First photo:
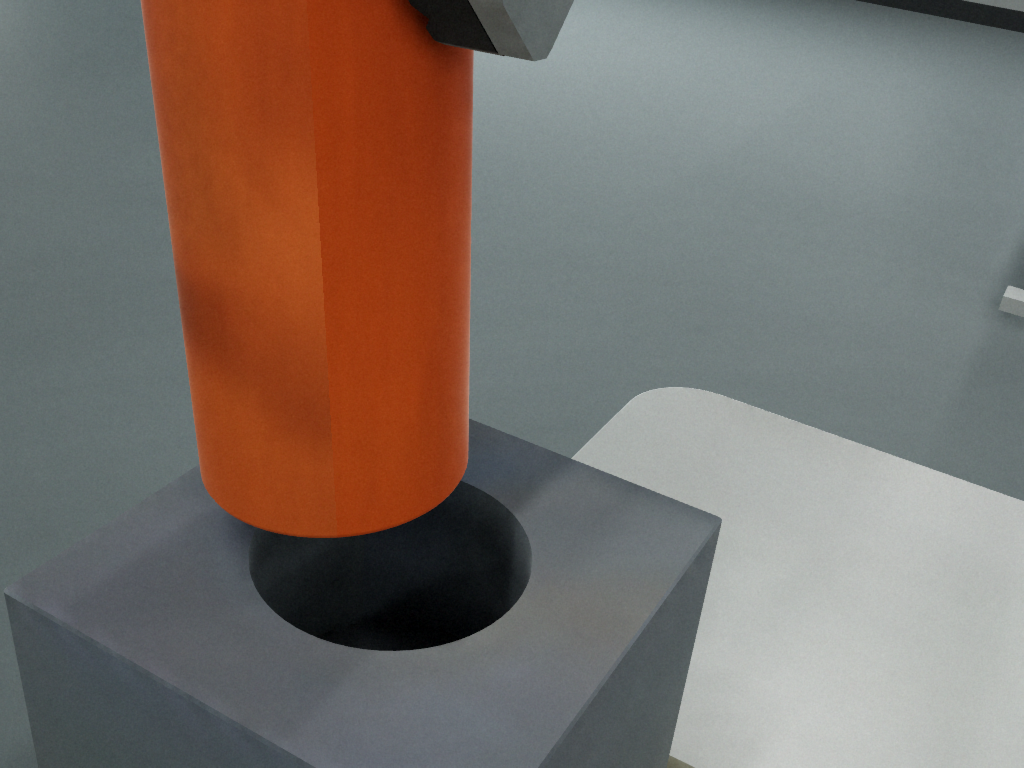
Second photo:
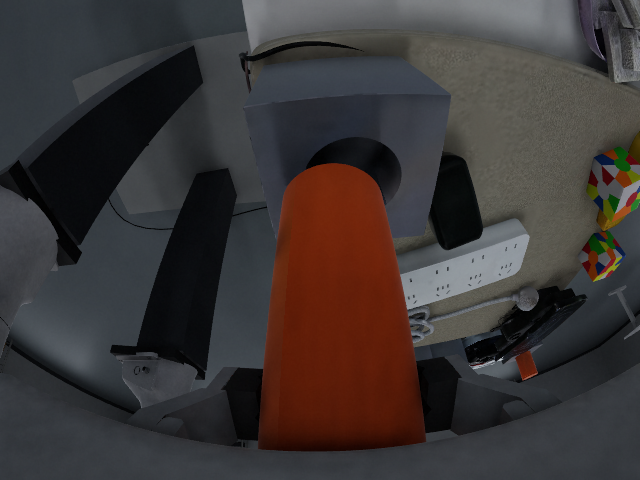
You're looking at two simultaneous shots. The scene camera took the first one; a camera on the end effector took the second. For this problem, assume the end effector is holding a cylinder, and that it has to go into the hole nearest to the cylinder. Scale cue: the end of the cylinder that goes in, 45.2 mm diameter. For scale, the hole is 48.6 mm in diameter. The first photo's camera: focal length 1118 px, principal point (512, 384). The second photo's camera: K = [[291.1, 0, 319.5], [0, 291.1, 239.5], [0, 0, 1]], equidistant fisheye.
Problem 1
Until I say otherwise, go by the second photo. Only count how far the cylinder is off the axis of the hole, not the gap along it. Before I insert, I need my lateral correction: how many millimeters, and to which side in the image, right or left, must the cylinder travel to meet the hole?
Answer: 12 mm, right

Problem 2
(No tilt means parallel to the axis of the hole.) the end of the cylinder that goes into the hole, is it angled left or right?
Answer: right

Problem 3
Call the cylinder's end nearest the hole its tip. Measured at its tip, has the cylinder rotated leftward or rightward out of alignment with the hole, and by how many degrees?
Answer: Rightward, 4°
